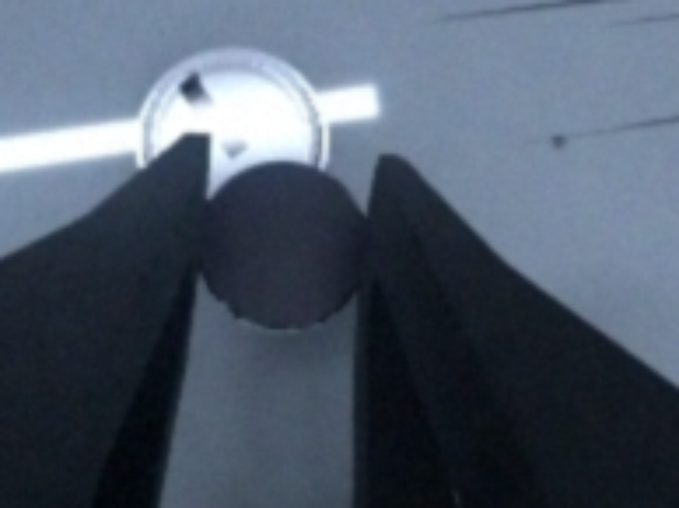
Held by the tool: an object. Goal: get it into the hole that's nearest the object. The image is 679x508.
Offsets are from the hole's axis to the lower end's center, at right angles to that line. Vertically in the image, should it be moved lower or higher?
Higher
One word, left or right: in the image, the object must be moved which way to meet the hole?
left
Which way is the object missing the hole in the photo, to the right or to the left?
It's missing it to the right.
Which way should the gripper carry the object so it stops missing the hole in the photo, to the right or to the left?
It should carry it to the left.
